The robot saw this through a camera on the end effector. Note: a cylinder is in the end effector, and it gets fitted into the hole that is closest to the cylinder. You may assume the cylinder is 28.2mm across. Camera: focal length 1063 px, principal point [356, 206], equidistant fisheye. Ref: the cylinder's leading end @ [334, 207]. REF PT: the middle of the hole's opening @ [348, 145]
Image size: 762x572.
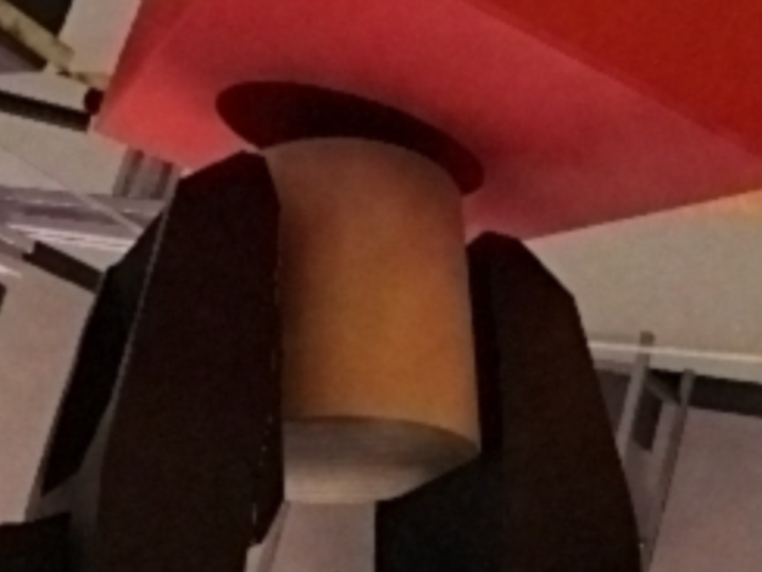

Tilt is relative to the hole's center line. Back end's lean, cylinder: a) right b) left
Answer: a

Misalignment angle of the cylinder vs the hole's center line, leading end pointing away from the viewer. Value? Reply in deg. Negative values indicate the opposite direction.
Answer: 17.6

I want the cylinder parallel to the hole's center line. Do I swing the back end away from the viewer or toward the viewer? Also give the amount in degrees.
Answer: away, 17.6°

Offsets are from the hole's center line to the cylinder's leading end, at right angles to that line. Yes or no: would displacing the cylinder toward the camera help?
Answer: Yes

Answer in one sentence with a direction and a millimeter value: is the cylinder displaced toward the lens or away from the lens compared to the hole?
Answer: It is displaced 2.1 mm away from the lens.
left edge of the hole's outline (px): [215, 105]
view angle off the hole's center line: 71.7°
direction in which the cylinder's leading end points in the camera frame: [-0.02, -0.85, 0.52]
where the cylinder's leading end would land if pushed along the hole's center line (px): [350, 152]
